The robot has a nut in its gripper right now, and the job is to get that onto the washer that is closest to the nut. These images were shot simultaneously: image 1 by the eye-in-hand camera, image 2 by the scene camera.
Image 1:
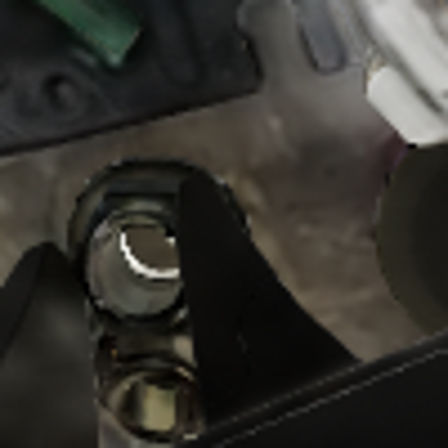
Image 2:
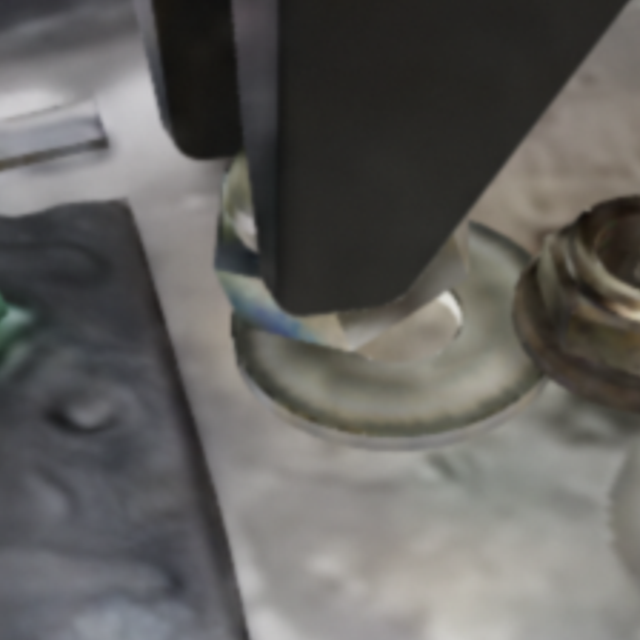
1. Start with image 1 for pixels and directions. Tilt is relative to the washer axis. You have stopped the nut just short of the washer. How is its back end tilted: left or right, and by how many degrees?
Left, 6°
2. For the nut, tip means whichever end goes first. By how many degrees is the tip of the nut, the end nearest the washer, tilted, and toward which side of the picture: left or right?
6° to the right
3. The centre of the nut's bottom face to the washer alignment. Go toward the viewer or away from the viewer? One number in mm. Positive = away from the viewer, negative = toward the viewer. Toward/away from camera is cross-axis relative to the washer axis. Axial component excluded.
3
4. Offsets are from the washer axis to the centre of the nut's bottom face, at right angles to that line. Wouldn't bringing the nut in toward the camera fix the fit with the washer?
No
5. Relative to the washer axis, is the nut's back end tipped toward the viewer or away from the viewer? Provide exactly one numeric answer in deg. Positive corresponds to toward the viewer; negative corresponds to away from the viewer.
15
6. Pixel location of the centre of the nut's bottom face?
(154, 249)
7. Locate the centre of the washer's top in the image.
(158, 246)
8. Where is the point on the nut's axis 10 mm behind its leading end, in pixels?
(141, 271)
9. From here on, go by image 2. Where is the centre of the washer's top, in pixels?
(396, 315)
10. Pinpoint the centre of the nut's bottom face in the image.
(355, 255)
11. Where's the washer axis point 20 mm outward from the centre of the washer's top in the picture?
(392, 123)
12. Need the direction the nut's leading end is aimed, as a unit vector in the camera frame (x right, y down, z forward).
[0.28, 0.54, 0.80]
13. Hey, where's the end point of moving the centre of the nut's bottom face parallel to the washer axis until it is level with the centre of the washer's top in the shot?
(357, 311)
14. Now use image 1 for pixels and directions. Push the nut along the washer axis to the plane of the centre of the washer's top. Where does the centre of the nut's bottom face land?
(160, 226)
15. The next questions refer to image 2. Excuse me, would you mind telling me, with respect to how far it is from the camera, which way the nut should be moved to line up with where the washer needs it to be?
Nearer the camera
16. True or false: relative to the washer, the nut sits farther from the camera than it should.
True
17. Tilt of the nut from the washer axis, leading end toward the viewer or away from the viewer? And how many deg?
1° away
